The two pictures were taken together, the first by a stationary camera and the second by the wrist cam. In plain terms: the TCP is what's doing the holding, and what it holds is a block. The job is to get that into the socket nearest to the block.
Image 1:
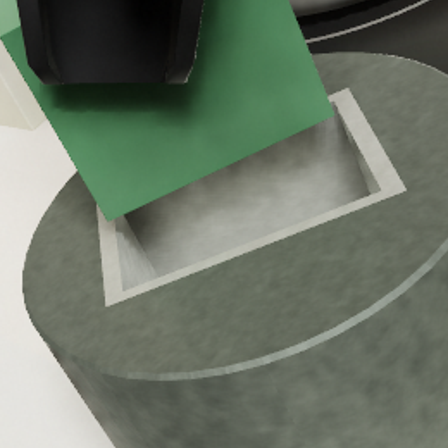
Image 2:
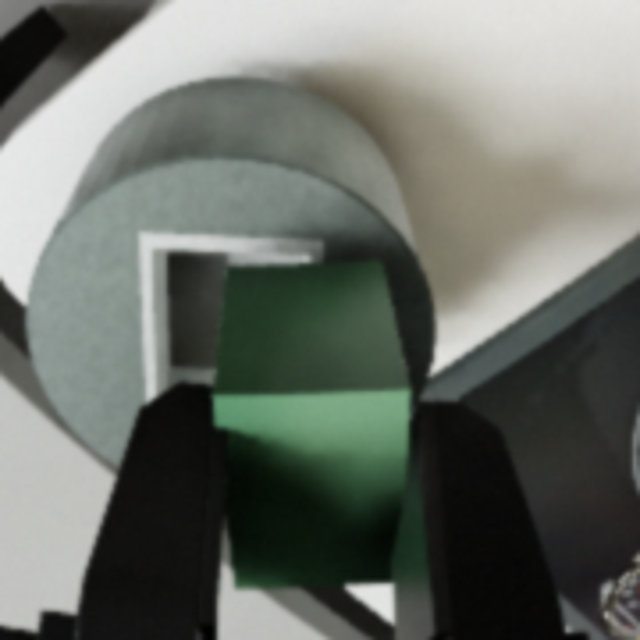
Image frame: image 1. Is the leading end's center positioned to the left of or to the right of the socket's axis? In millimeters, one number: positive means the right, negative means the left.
-0.2
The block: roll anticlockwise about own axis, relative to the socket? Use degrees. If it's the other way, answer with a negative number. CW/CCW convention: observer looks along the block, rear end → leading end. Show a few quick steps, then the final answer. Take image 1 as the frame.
Across its leading end, its midline runs from [97, 181] to [309, 80]
Matched to the socket, that would run from [97, 177] to [312, 84]
So it's rolled about 4° anticlockwise
Answer: 4
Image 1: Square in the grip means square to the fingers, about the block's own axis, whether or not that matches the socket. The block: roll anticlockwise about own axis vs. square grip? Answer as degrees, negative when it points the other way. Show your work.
Across its leading end, its midline runs from [97, 181] to [309, 80]
Square in the fingers, that would run from [97, 174] to [313, 86]
So it's rolled about 7° anticlockwise
Answer: 7
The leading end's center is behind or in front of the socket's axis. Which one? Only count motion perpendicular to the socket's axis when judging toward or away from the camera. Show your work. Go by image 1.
Image 1: leading end at [201, 132], socket at [232, 192]
Image 2: leading end at [307, 359], socket at [229, 349]
Let g be the gap along the axis, d the offset away from image 1's camera, and s the offset to the right in image 1
s ≈ -0.2 mm
In image 1 it looks 11.3 mm out along the axis: 0.83 g + 0.56 d = 11.3
In image 2 it looks 13.7 mm across the axis (right is positive): 0.99 d + 0.14 s = 13.7
Solving: g = 4.3 mm, d = 13.9 mm
Answer: behind
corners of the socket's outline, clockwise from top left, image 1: [111, 194], [333, 100], [381, 190], [122, 291]
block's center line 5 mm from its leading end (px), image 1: [189, 108]
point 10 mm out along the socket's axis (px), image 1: [208, 143]
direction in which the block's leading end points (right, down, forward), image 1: [0.47, 0.74, 0.49]
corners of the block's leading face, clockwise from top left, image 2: [226, 264], [382, 260], [378, 439], [240, 444]
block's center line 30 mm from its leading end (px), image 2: [313, 471]
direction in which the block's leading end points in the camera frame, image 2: [-0.08, -0.34, 0.94]
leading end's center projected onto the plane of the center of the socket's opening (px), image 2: [306, 345]
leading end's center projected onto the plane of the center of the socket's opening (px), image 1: [210, 151]
